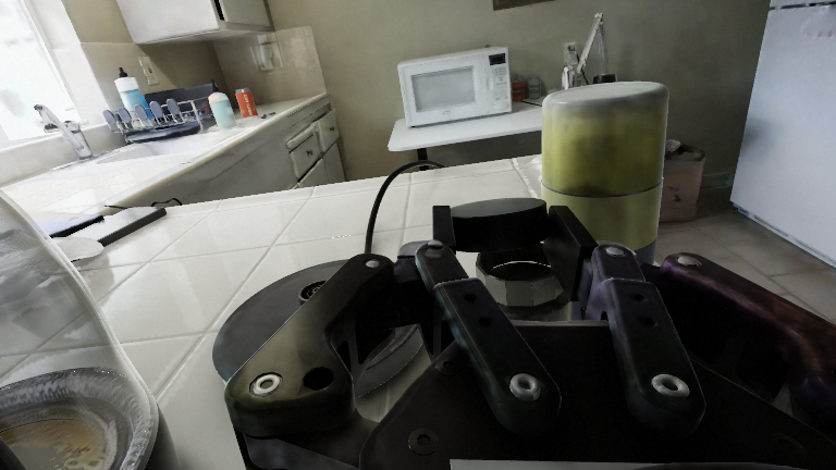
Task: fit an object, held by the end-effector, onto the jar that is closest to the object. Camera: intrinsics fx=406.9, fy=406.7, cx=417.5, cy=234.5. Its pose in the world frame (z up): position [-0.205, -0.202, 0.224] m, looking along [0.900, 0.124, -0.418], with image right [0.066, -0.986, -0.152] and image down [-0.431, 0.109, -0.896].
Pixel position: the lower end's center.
[495, 239]

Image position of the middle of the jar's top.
[520, 258]

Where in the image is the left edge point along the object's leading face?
[444, 243]

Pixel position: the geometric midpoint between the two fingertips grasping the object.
[495, 226]

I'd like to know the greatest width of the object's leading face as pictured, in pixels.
105 px

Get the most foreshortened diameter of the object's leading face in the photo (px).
24 px

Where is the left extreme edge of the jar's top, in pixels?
[475, 261]

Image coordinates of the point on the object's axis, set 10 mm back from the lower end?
[492, 216]

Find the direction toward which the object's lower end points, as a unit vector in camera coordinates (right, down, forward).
[0.14, 0.97, 0.21]

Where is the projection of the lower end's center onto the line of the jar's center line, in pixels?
[519, 239]

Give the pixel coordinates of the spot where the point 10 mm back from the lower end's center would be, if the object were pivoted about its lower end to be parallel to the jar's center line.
[493, 218]

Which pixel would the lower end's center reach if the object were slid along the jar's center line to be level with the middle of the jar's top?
[496, 257]

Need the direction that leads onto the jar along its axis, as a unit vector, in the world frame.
[0.00, 0.00, -1.00]

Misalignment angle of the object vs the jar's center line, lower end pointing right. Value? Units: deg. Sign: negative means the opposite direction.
+2

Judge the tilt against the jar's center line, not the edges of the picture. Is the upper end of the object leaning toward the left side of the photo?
Yes

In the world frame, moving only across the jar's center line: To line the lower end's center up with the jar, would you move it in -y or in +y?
-y

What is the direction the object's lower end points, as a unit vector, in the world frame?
[-0.22, -0.01, -0.97]

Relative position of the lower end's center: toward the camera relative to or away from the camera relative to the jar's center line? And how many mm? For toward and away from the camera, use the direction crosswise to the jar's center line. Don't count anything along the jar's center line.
Away, 2 mm

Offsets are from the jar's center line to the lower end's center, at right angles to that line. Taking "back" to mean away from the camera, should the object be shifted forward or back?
forward

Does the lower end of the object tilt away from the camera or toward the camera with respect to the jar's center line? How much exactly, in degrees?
Toward, 13°

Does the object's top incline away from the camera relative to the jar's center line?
Yes

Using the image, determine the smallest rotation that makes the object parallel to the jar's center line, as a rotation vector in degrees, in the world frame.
[0, -13, 0]
